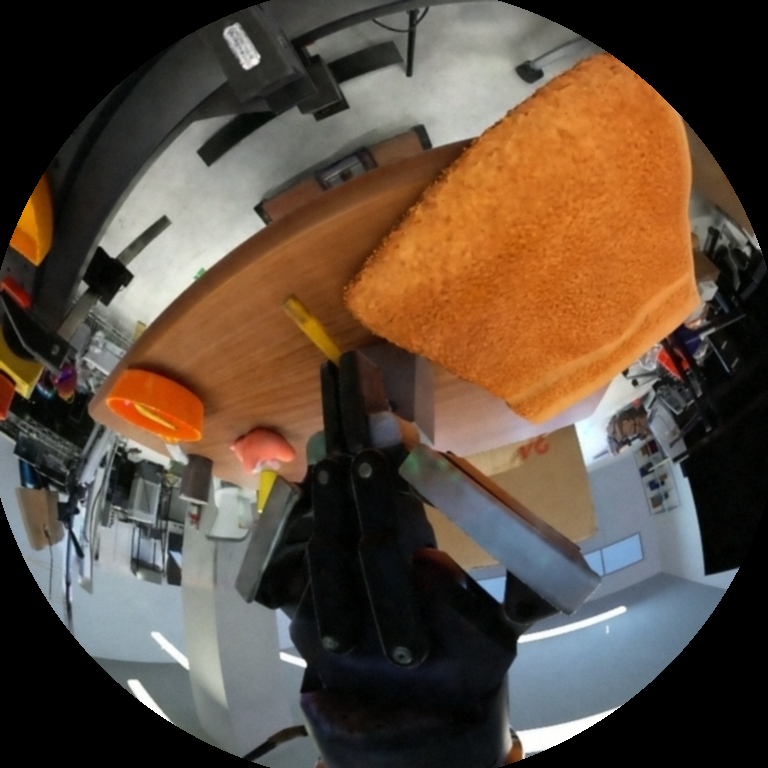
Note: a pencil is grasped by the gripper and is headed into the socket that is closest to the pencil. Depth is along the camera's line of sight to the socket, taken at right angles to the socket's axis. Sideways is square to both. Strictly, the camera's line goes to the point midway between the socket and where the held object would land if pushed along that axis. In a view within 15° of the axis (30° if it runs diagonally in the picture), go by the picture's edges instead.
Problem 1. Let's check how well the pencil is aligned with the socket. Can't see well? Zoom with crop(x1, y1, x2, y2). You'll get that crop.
crop(340, 360, 440, 460)
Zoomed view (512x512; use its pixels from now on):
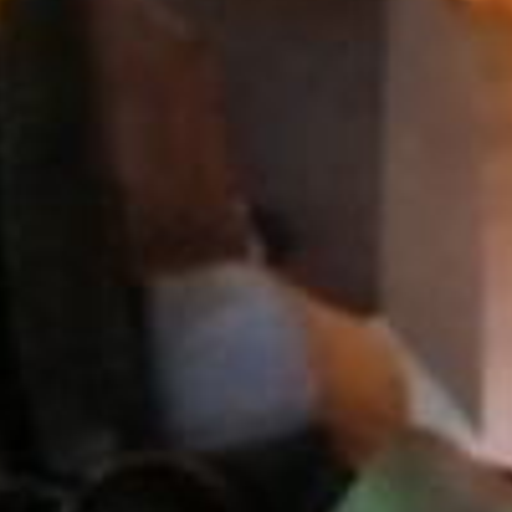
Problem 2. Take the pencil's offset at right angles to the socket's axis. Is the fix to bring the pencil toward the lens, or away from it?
Away from the lens, 3 mm.
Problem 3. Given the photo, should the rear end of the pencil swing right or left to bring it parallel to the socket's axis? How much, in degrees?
Can't tell exactly from this view: probably between 18° left and 15° right. A closer look or another angle would help.
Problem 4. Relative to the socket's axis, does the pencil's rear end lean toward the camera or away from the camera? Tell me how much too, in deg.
Unclear from this view: somewhere between 3° toward and 29° away. I'd look again from closer, or from another side.
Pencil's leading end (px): (256,266)
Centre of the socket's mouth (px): (259,239)
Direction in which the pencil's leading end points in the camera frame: [0.49, 0.57, 0.66]
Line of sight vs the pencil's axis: 44°
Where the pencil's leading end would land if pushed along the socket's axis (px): (262,273)
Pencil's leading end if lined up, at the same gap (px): (253,233)
